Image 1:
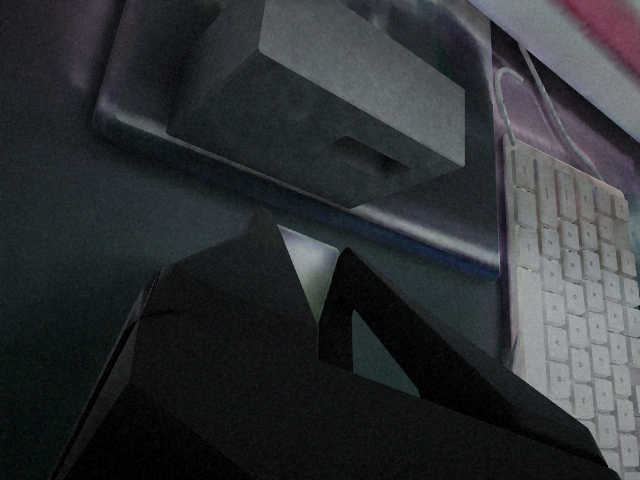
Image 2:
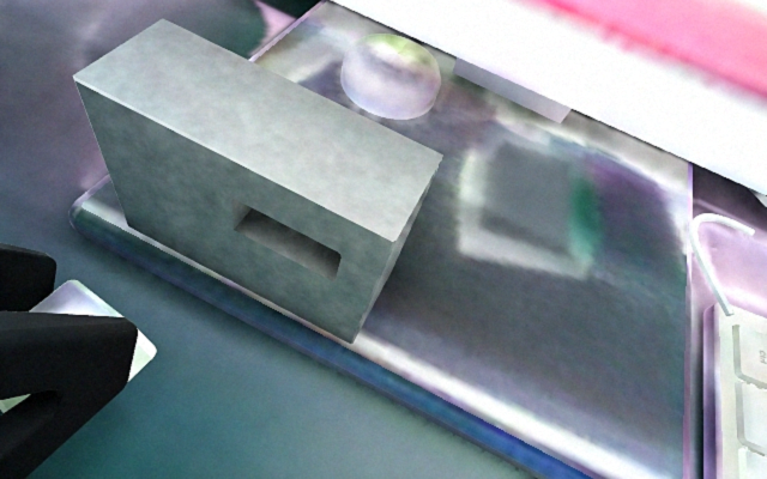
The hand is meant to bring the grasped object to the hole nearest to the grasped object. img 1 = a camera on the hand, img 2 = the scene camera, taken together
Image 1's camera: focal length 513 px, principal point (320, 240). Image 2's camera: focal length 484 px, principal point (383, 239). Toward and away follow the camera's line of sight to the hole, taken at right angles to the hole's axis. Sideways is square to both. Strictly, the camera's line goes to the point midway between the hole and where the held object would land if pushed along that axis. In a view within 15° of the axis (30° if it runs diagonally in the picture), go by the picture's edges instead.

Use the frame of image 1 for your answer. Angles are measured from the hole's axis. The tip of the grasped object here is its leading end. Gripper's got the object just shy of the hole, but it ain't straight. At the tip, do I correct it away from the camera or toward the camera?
Toward
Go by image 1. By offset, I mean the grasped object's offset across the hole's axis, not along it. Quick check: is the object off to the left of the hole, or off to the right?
It's off to the left.
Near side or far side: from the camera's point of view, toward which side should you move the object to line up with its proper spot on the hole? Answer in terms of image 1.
Far side
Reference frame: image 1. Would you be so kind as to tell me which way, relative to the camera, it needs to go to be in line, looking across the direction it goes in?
Away from the camera
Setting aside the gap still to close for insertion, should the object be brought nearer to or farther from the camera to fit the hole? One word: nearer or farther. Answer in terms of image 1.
farther
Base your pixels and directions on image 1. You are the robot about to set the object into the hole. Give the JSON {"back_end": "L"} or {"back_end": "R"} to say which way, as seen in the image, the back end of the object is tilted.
{"back_end": "L"}
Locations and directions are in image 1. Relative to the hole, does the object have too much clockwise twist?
No.
